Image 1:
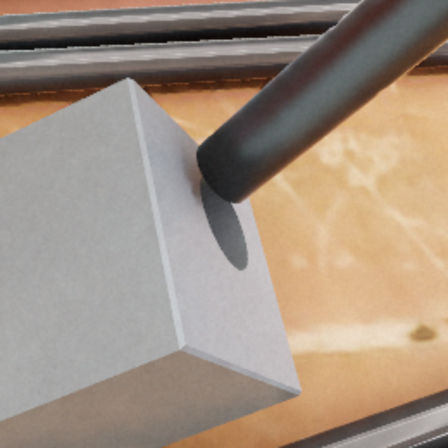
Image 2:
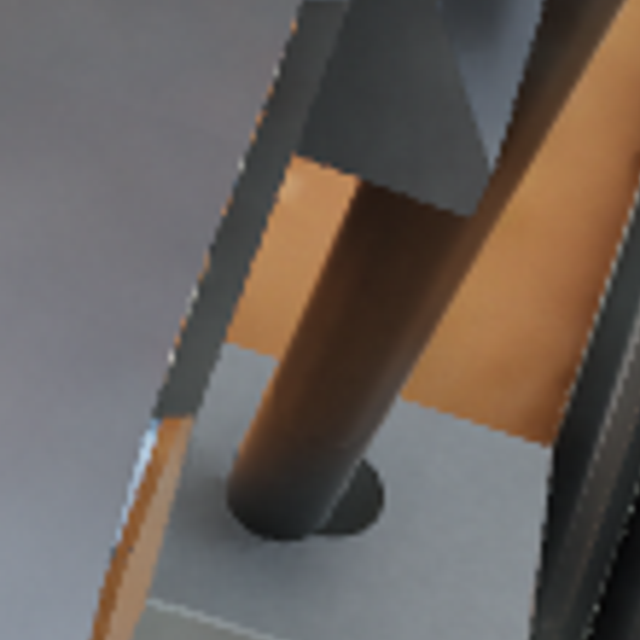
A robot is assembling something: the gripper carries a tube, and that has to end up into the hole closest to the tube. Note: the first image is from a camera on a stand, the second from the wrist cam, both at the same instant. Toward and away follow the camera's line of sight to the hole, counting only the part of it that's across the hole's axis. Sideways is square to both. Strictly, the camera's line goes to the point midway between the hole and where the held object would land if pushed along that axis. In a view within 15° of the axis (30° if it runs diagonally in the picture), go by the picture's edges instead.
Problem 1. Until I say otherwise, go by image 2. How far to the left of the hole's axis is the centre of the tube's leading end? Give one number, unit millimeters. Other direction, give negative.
2.3

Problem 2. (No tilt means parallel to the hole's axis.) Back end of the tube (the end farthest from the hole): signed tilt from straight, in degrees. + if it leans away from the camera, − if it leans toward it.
-22°

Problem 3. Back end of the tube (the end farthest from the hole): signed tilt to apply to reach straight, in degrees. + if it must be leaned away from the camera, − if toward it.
22°

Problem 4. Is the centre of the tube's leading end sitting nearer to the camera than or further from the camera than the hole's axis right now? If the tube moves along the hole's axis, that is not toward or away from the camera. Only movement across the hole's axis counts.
nearer

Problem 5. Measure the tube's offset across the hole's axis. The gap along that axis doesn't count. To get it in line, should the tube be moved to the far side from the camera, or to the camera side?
To the far side from the camera, 8.5 mm.
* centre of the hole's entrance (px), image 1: (224, 221)
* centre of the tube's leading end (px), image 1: (222, 172)
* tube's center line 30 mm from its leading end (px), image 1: (370, 48)
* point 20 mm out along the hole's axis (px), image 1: (337, 173)
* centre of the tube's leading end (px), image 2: (278, 496)
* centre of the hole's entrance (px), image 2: (309, 480)
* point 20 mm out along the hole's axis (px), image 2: (366, 355)
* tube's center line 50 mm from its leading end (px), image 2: (377, 299)
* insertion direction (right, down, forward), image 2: [-0.23, 0.61, 0.76]
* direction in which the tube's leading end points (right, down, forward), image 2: [-0.10, 0.30, 0.95]
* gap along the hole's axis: 4.4 mm
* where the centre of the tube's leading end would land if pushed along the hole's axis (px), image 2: (266, 522)
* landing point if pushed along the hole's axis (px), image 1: (197, 183)

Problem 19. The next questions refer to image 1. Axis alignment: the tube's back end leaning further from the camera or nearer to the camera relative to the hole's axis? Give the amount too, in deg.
nearer, 18 degrees
